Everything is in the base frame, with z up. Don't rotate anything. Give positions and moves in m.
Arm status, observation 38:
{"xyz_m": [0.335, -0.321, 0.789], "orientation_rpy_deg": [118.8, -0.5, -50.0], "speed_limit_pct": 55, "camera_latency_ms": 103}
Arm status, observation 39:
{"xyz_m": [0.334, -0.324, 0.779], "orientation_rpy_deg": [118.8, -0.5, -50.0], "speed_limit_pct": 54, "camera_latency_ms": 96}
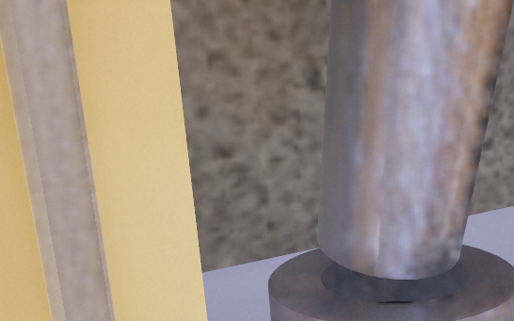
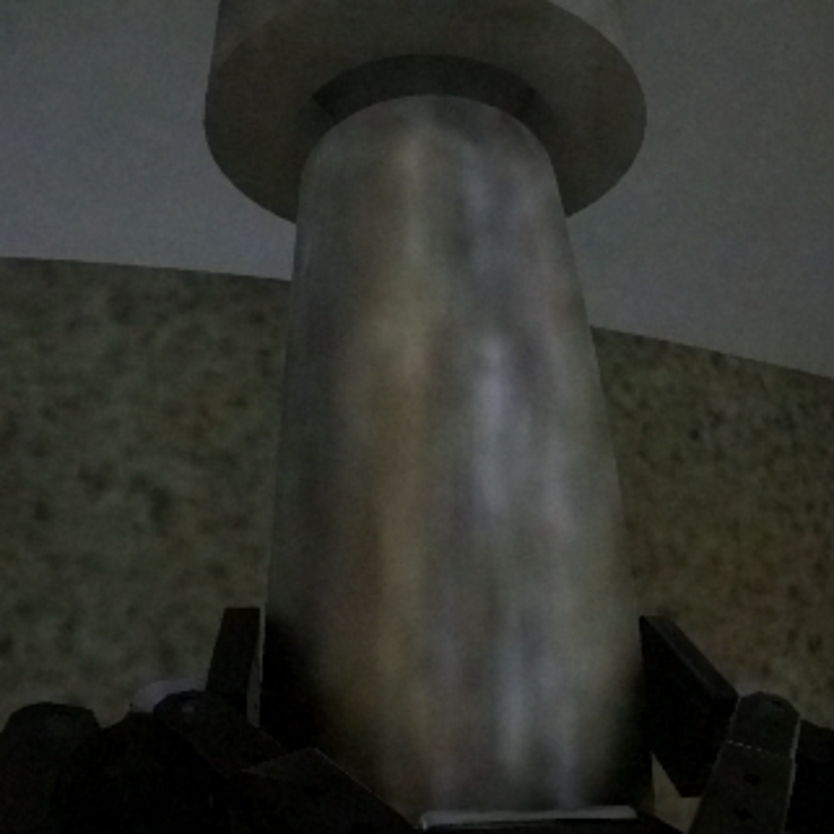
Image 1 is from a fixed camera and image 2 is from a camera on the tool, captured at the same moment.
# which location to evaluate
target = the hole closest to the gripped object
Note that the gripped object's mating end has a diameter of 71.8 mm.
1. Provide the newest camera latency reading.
96 ms
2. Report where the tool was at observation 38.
[0.335, -0.321, 0.789]
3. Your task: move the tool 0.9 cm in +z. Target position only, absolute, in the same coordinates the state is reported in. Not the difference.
[0.334, -0.324, 0.788]
